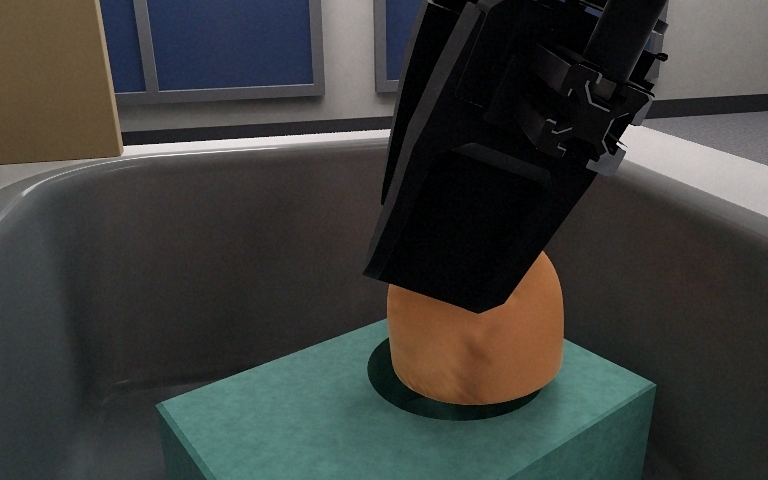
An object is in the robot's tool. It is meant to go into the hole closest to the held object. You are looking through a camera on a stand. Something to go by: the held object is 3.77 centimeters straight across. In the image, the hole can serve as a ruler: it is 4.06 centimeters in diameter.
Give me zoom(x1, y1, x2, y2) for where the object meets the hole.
zoom(270, 100, 650, 480)
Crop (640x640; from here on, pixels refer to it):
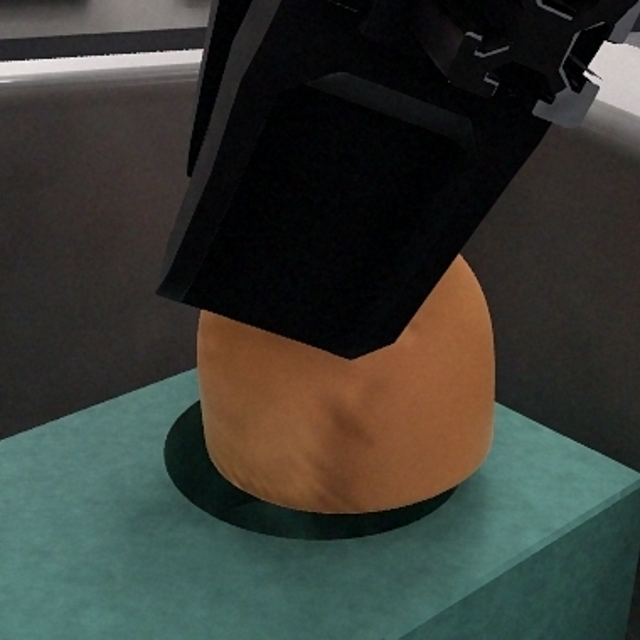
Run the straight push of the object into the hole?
Not yet. Swing the object's upper end 4 degrees to the right, pivoting on its lower end. Move the object 4 mm to the left and 3 mm further from the camera. Then guide it straight in.
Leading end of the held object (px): (344, 430)
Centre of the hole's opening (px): (310, 447)
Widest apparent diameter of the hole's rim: 300 px
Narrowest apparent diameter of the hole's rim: 164 px
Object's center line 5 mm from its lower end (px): (343, 397)
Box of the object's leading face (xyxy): [206, 361, 492, 516]
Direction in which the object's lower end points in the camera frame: [0.09, 0.93, 0.37]
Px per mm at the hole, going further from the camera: 4.0
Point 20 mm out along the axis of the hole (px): (314, 314)
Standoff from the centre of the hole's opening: 5 mm
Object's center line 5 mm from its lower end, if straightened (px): (346, 396)
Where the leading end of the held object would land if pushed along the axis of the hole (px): (343, 460)
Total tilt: 4 degrees
